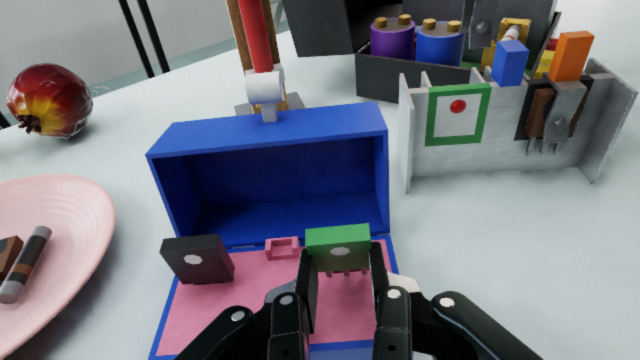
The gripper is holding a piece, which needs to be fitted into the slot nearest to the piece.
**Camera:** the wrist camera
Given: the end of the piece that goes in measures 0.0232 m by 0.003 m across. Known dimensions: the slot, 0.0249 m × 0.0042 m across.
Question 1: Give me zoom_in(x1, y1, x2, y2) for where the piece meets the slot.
zoom_in(280, 160, 440, 320)
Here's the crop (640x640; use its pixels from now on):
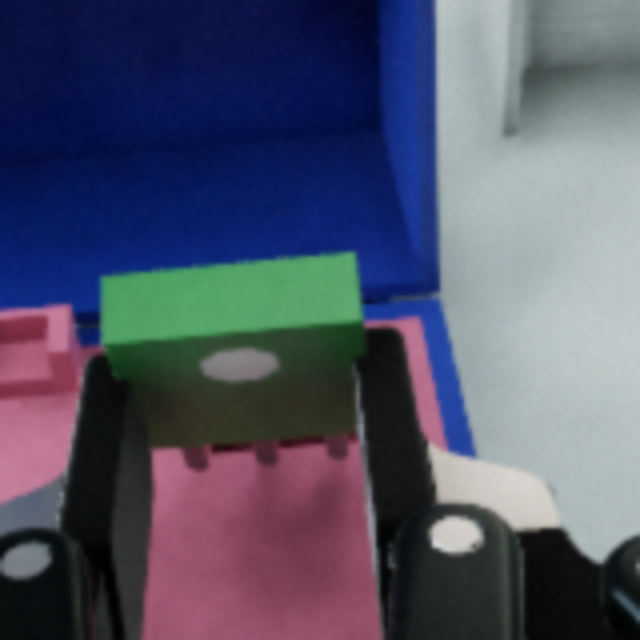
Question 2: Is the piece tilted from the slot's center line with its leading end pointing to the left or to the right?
Right
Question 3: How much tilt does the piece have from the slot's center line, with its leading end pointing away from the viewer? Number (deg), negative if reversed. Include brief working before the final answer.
Leading end at (269, 462)
50 mm back along its center line: (233, 312)
If it were straight, that would be at (246, 218)
The difference has a component of 81.7 px toward the viewer
At about 6.11 px/mm, that's 81.7 / 6.11 = 13.4 mm
Its upper end leans asin(13.4 / 50) = 16° that way, so its leading end points away from the viewer
Answer: 16
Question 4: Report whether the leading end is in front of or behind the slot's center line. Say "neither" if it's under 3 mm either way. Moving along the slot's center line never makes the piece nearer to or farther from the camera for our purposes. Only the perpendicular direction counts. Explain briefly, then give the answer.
Leading end at (269, 462), slot at (292, 436)
Gap along the axis ≈ 1.4 mm
Pushed straight in, it lands at (270, 468)
Its miss has a component of 30.4 px toward the viewer
Scale that way ≈ 5.69 px/mm
Offset = 30.4 / 5.69 = 5.3 mm
Answer: In front
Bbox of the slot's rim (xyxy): [209, 418, 376, 454]
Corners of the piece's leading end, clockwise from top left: (195, 462), (344, 449), (345, 462), (195, 474)
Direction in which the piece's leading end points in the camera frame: [0.15, 0.56, 0.82]
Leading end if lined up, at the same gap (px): (292, 430)
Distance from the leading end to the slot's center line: 6.5 mm
